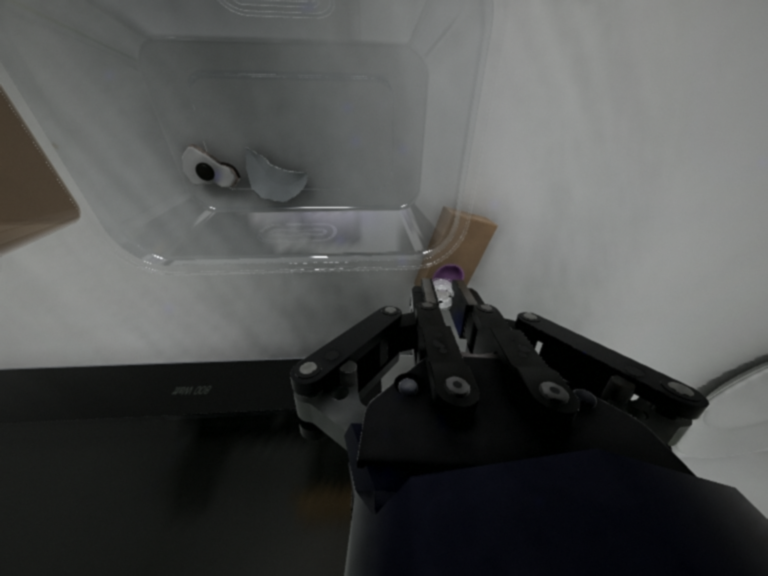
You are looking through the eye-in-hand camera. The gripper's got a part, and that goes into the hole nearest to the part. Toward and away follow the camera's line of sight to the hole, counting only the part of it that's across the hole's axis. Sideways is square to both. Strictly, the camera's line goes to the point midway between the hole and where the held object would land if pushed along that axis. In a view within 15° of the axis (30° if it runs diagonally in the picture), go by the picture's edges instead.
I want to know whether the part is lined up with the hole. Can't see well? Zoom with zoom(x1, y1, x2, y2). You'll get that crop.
zoom(370, 230, 470, 330)
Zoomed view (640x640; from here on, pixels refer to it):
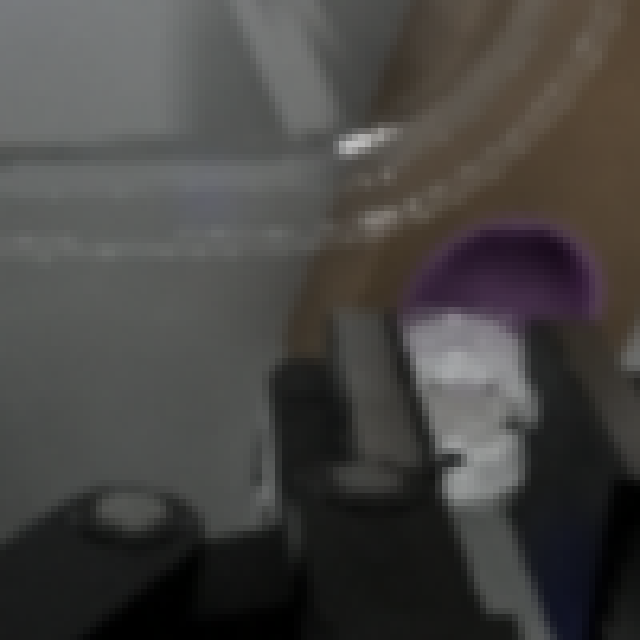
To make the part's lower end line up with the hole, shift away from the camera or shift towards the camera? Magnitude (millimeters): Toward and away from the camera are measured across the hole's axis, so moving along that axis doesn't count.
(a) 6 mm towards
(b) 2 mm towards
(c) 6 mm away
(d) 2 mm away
c
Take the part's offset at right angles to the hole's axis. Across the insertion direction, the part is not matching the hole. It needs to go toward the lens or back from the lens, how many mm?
Back from the lens, 6 mm.
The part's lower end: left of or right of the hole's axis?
left
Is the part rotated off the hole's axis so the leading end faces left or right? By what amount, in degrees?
right, 12°
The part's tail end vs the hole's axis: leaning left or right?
left
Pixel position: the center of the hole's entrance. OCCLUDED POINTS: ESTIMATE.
[500, 310]
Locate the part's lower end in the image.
[454, 374]
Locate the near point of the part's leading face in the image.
[417, 305]
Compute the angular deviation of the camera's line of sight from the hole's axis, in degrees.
35°
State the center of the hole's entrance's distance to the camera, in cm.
18.8 cm
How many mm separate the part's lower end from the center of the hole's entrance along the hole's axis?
16 mm
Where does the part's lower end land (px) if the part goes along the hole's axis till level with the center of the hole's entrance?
[418, 301]
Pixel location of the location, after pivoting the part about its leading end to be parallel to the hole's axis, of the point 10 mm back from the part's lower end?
[481, 427]
